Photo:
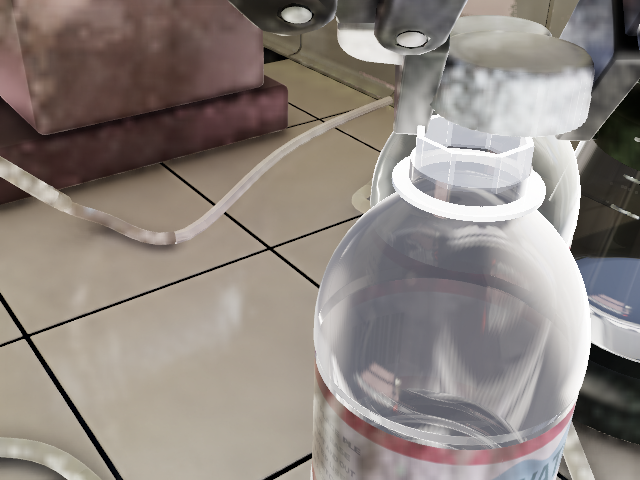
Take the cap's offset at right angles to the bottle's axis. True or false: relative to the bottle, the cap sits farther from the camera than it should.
False
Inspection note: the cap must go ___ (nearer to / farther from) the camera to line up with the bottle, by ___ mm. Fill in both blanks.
Farther from, 2.8 mm
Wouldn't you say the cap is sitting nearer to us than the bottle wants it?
Yes
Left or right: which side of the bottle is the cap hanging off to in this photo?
right
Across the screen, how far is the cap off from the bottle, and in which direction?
5.5 mm to the right
